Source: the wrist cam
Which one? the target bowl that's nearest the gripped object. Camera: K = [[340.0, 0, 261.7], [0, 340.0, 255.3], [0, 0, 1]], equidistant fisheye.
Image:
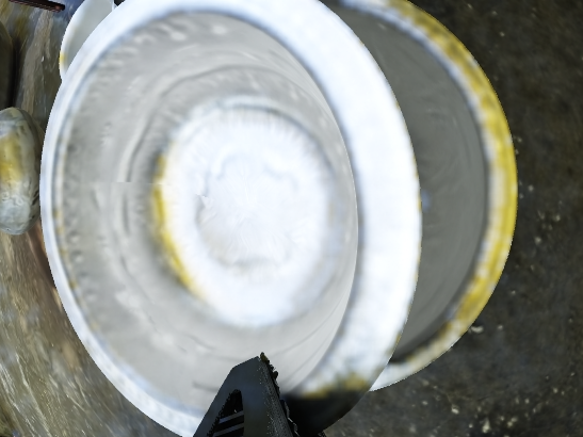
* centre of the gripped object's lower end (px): (245, 208)
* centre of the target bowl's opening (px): (274, 188)
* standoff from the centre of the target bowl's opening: 8 mm
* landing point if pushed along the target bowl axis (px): (254, 207)
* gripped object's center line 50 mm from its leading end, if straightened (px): (172, 219)

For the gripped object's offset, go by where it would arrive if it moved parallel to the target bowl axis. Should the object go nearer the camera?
Yes

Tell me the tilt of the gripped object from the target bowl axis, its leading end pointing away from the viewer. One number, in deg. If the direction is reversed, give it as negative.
-1
